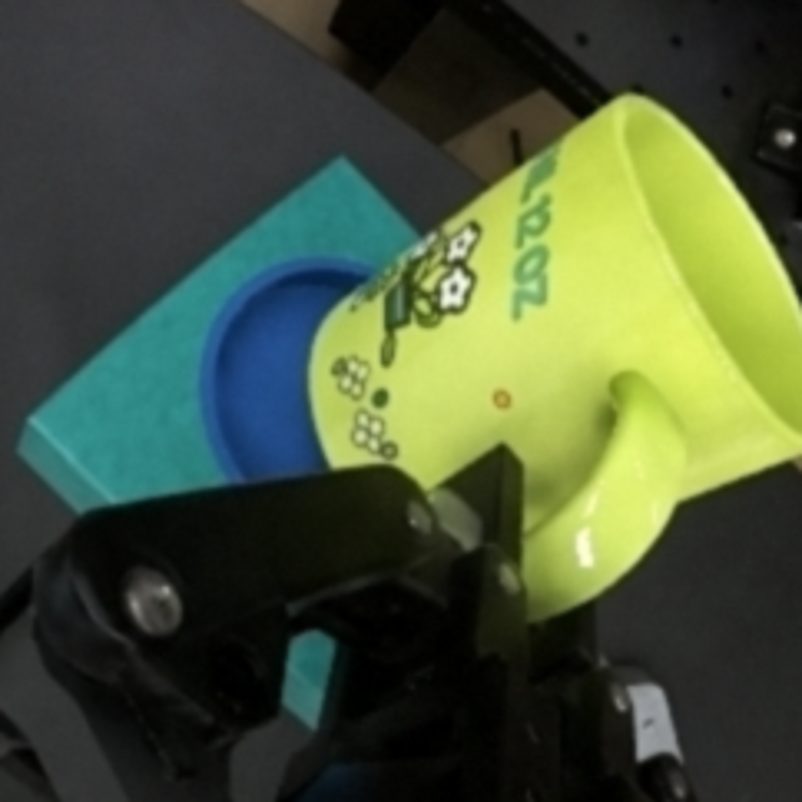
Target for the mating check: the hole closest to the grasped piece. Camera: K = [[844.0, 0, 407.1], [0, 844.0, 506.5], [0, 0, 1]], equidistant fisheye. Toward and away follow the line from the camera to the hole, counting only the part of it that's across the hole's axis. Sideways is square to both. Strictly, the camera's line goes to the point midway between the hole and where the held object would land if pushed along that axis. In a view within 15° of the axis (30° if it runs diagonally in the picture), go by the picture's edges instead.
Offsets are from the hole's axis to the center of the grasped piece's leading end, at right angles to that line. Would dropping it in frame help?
No
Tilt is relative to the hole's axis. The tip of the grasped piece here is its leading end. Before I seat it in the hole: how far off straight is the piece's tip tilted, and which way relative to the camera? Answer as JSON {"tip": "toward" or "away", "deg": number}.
{"tip": "toward", "deg": 15}
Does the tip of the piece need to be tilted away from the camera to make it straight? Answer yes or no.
yes
